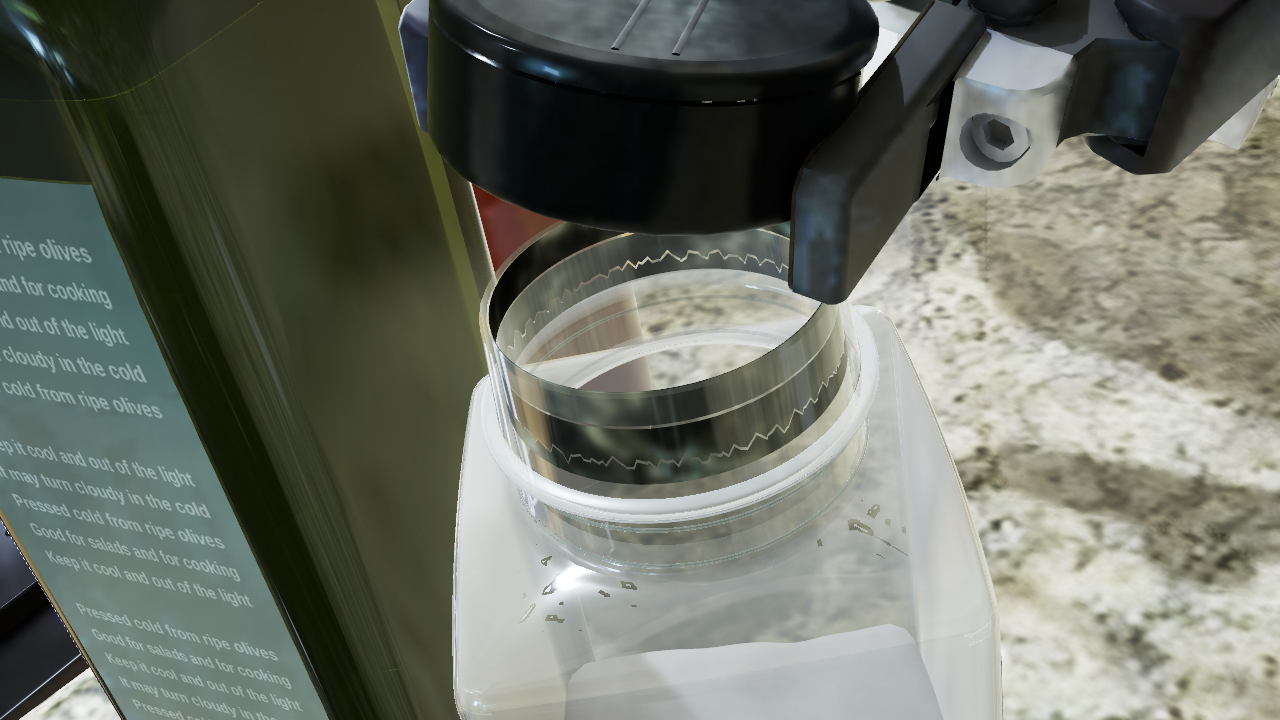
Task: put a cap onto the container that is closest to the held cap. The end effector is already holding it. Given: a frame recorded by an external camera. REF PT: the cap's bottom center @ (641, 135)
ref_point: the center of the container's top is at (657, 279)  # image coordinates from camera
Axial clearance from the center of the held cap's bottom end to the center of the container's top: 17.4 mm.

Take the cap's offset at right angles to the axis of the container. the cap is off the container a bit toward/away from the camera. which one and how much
away, 7.7 mm
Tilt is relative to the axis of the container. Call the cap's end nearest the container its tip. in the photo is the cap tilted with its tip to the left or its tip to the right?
left
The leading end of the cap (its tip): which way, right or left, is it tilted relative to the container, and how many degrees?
Left, 14.7°
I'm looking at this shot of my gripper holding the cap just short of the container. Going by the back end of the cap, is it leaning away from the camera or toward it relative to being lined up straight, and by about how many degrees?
Away from the camera, 2.2°
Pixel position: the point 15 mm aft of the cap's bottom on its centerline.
(653, 23)
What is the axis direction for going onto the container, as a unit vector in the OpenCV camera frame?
[0.16, 0.79, 0.59]
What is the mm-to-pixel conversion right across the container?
7.6
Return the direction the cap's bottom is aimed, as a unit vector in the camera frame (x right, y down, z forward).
[-0.09, 0.83, 0.55]
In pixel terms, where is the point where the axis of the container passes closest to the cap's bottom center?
(636, 165)
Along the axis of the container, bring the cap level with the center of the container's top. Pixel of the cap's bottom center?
(661, 247)
